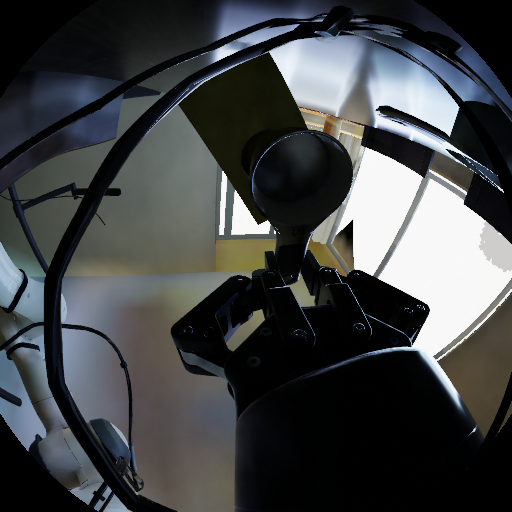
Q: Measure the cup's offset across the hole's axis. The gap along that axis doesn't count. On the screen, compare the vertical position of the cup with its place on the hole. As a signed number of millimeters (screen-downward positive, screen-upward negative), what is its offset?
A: -12.1 mm
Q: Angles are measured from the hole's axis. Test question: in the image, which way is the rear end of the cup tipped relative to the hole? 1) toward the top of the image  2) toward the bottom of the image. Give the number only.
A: 2
